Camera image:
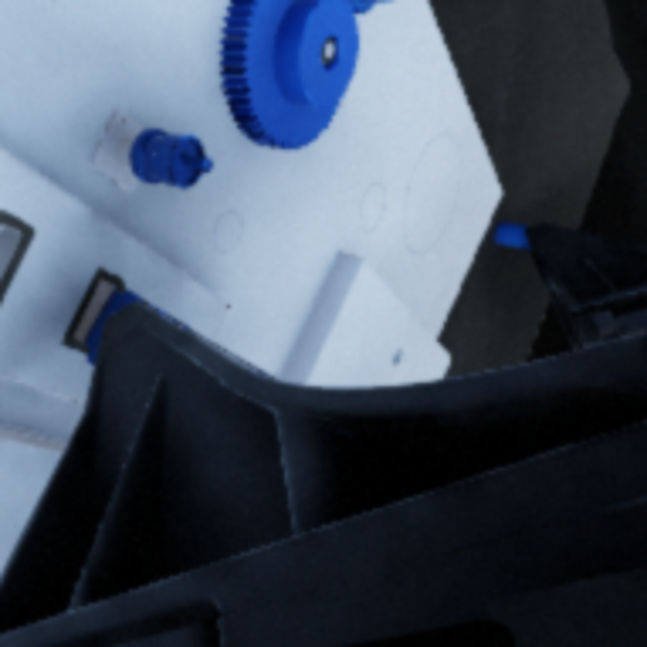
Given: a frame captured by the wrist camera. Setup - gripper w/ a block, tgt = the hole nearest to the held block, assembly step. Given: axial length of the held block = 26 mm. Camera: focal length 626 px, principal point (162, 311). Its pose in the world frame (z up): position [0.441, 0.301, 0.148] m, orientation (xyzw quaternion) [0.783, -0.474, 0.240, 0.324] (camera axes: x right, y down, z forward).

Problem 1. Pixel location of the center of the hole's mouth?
(98, 314)
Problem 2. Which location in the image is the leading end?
(109, 320)
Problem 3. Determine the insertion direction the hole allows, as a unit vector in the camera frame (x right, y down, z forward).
[-0.68, -0.28, 0.67]
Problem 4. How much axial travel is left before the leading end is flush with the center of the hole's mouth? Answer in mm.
7.3 mm
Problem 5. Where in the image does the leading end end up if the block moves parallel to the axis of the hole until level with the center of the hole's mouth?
(93, 313)
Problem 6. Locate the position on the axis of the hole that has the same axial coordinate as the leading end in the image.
(114, 322)
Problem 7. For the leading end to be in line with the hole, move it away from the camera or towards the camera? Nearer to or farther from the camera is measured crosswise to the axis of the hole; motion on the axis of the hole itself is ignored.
away
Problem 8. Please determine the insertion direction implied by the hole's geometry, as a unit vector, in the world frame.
[0.00, 0.00, -1.00]
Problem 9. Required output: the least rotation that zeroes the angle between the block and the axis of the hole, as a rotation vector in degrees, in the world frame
[14, 8, 0]
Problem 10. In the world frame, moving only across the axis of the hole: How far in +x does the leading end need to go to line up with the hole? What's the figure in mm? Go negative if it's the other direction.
0.3
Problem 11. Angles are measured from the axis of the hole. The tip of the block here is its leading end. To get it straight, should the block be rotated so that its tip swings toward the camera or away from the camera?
Toward the camera
